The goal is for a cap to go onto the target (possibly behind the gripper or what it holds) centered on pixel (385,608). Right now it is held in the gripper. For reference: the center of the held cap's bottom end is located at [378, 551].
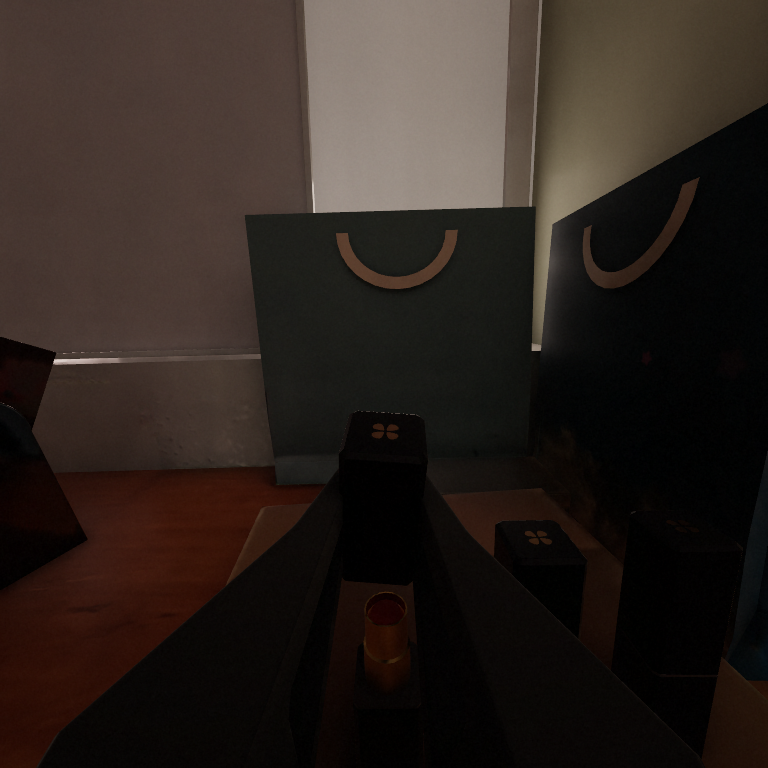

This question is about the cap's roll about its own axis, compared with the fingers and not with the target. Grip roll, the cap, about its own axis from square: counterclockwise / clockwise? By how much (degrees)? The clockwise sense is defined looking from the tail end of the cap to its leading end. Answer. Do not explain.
2 deg clockwise
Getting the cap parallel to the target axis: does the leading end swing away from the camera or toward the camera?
toward
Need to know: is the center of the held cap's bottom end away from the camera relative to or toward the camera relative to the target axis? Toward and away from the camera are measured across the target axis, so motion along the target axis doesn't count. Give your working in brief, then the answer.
Leading end at [378, 551], target at [385, 608]
Gap along the axis ≈ 17.3 mm
Pushed straight on, it lands at [380, 599]
Its miss has a component of 8.6 px away from the camera
Scale that way ≈ 2.6 px/mm
Offset = 8.6 / 2.6 = 3.3 mm
So: away
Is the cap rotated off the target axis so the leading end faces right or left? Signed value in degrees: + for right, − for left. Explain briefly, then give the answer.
Leading end at [378, 551]
30 mm back along its center line: [382, 474]
If it were straight, that would be at [375, 459]
The difference has a component of 7.0 px right
At about 3.6 px/mm, that's 7.0 / 3.6 = 1.9 mm
Its tail end leans asin(1.9 / 30) = 4° that way, so its leading end points left
So: -4
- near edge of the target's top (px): [386, 627]
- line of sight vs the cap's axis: 38 deg
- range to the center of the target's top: 12.8 cm
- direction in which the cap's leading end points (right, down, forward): [-0.05, 0.89, 0.44]
